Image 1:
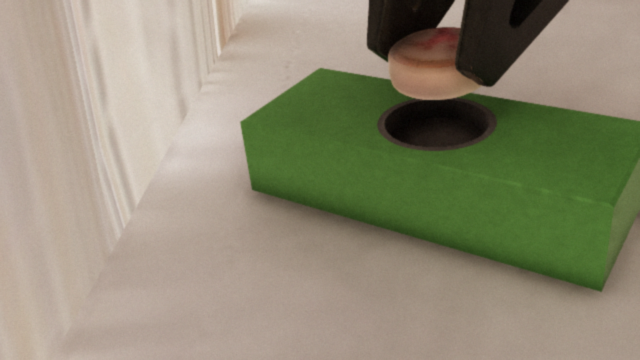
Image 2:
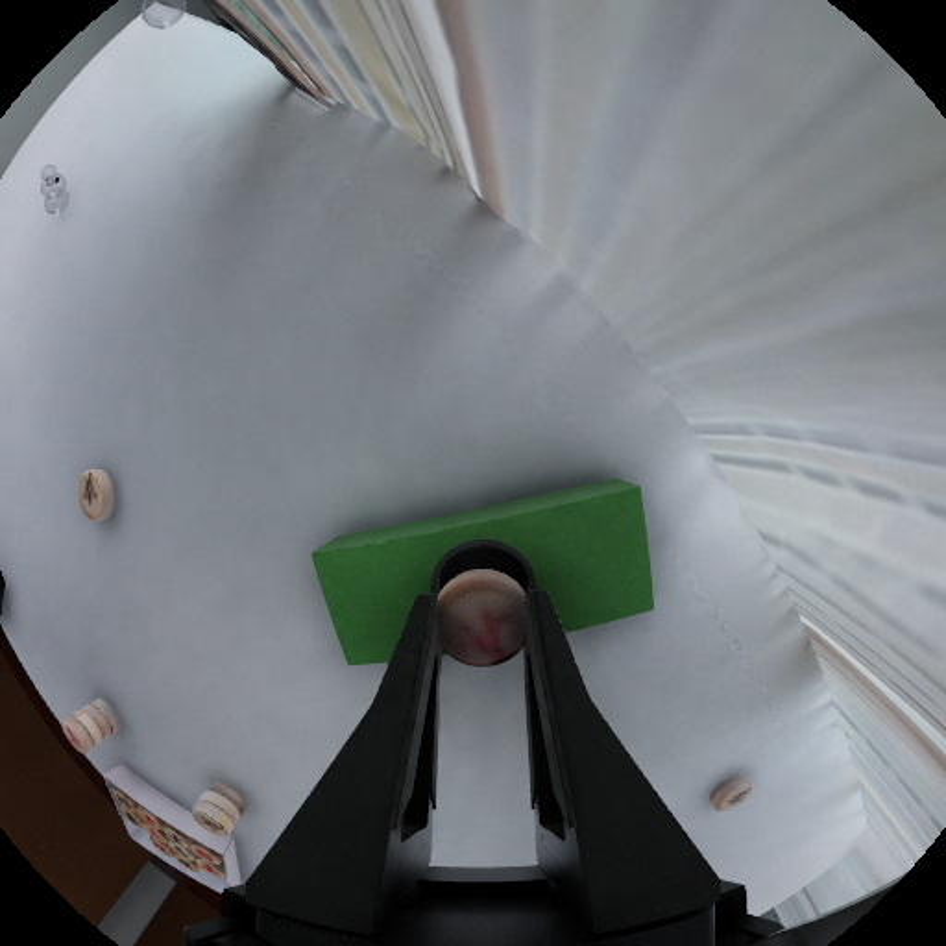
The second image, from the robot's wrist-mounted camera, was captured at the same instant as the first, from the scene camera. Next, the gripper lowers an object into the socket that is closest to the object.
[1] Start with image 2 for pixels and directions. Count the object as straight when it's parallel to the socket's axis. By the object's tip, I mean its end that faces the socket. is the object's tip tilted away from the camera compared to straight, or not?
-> yes
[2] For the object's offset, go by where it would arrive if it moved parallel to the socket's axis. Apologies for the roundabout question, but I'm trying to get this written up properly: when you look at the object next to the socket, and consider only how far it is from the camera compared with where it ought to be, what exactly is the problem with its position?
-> It's too far from the camera
